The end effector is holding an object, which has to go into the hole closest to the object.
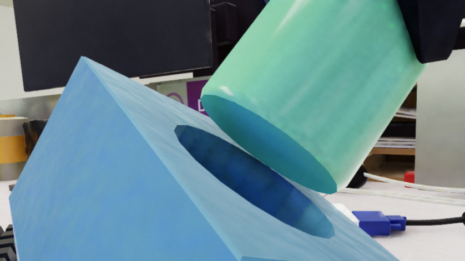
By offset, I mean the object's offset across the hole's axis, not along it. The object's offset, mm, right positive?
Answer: -2 mm

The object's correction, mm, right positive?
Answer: 2 mm

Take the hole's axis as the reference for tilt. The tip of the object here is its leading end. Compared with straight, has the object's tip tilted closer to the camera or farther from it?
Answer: Closer to the camera.
